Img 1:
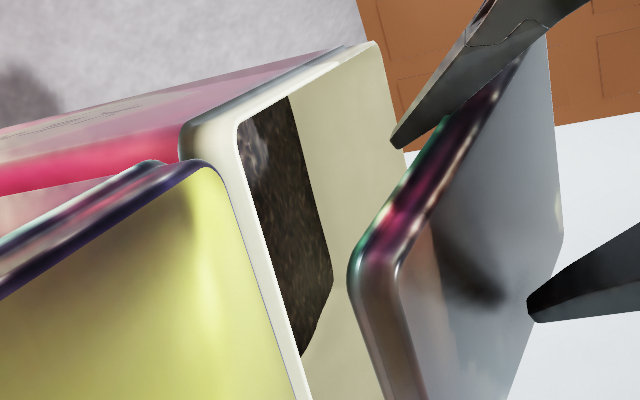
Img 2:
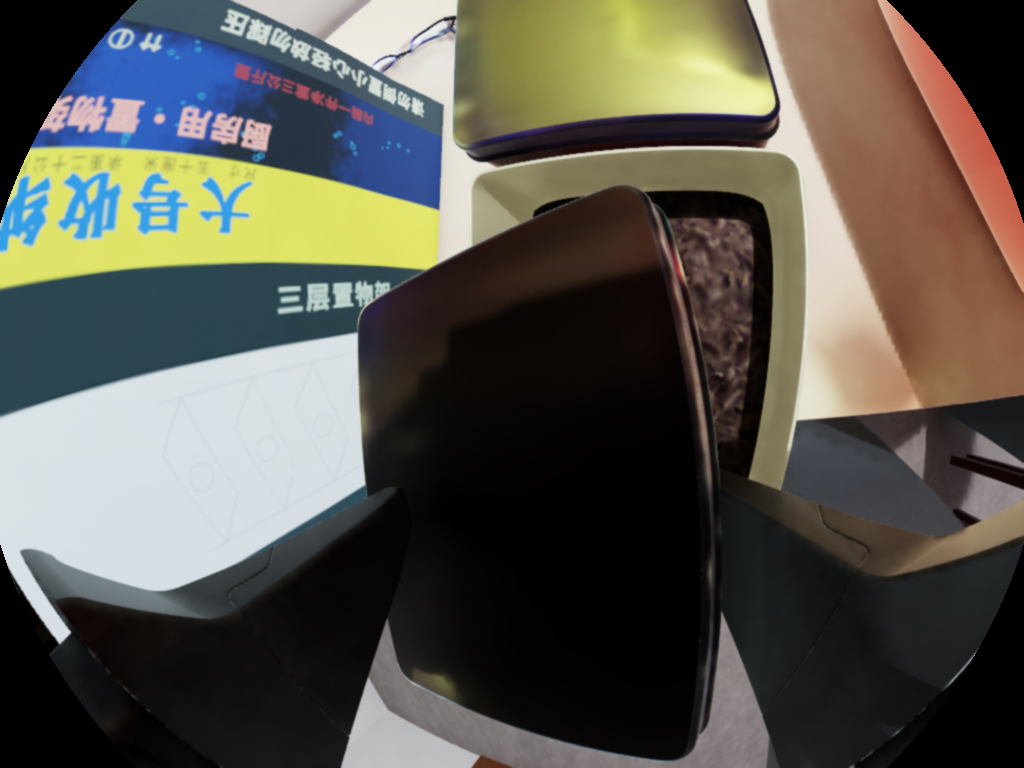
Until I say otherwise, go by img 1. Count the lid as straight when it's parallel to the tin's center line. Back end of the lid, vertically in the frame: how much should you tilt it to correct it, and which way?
13°, up

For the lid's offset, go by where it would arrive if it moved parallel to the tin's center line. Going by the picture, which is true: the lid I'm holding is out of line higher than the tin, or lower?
lower

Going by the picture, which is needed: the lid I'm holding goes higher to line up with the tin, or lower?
higher

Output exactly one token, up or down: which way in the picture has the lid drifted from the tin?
down

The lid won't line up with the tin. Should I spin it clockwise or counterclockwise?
Spin it 16° clockwise.

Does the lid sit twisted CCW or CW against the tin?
It sits twisted 16° CCW.

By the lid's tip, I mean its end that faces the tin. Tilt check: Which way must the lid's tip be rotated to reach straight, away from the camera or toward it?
The tip must be rotated 12° toward the camera.

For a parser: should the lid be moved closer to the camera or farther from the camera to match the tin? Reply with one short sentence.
It should be moved closer to the camera.
